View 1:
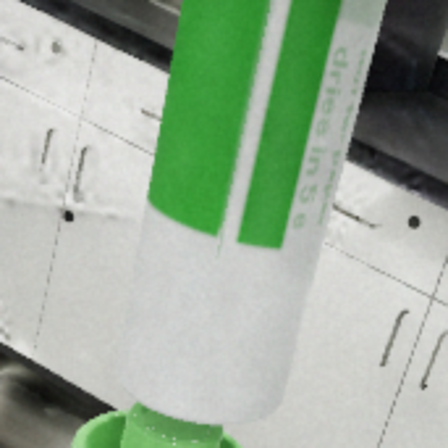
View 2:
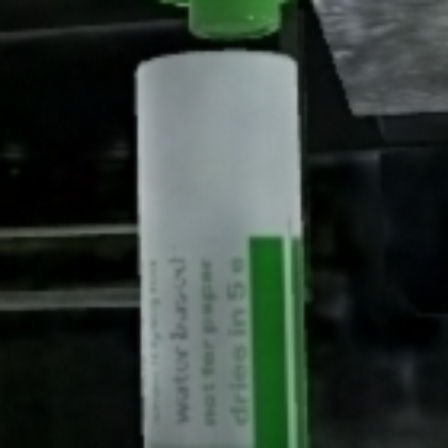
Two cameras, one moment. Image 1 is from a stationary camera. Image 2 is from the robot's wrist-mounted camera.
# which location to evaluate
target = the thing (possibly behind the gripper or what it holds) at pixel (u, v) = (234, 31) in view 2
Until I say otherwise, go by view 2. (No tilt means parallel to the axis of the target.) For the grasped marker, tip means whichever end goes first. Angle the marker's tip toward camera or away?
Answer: away
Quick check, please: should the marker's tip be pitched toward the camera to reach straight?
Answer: No
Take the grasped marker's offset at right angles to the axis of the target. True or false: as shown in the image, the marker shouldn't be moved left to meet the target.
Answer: True
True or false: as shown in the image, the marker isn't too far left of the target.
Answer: False
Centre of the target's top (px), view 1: [178, 417]
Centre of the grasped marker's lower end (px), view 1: [200, 386]
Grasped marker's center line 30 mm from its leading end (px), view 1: [263, 105]
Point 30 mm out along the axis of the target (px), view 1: [253, 145]
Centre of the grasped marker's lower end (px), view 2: [215, 62]
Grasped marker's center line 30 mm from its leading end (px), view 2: [222, 343]
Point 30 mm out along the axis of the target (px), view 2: [241, 311]
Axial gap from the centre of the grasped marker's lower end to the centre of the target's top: 3 mm
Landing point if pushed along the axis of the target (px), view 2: [215, 31]
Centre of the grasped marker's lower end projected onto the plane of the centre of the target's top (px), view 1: [193, 413]
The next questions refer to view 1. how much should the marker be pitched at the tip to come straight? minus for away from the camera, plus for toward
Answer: -2°
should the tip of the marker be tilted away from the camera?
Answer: yes
